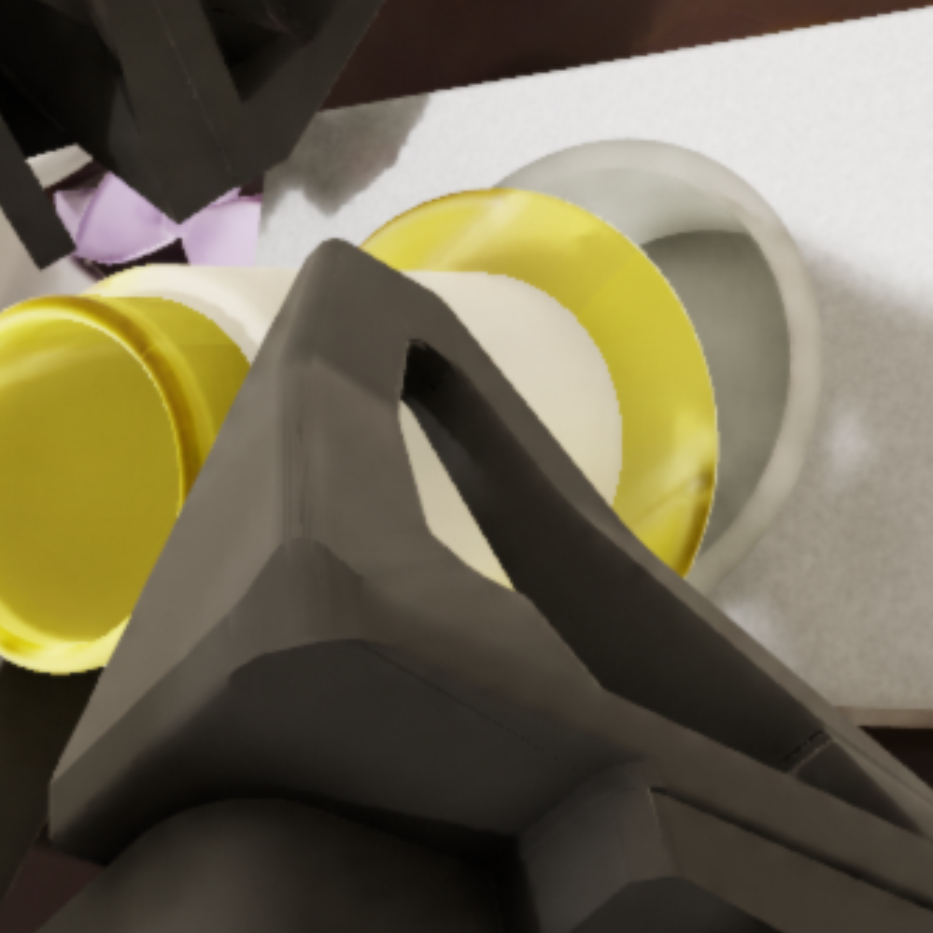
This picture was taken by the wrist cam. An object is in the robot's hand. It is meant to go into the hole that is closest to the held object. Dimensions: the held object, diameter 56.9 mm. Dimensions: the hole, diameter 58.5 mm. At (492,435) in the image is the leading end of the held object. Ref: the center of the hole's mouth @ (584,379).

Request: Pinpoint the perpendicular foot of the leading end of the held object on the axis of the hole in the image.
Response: (471,328)
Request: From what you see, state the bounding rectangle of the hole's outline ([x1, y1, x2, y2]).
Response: [401, 168, 790, 607]
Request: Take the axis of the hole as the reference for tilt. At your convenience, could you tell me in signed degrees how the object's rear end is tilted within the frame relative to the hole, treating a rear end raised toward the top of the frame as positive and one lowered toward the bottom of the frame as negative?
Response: -13°
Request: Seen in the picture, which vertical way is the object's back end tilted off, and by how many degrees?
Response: Down, 13°
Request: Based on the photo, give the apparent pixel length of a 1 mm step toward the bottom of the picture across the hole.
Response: 7.7
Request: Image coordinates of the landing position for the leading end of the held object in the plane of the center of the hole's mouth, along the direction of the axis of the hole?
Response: (605,477)
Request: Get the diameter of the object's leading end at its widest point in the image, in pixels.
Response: 501 px
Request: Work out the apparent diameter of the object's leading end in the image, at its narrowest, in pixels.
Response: 424 px
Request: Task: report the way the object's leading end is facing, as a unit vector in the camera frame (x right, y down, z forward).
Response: [0.47, 0.08, 0.88]
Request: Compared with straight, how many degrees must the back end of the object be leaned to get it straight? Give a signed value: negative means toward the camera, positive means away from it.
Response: +7°
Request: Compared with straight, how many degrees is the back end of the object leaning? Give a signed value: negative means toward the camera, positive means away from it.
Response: -7°
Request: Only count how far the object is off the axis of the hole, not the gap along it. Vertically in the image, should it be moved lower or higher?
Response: Higher
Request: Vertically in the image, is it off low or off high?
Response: Low
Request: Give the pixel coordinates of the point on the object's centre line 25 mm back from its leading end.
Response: (364,448)
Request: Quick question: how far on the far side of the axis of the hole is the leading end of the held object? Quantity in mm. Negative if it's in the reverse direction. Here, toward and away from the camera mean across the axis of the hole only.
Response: -8.6
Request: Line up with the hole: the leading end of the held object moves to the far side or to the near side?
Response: Far side
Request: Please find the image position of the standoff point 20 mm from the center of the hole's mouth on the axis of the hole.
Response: (502,342)
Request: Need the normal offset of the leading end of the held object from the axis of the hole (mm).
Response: 13.7 mm
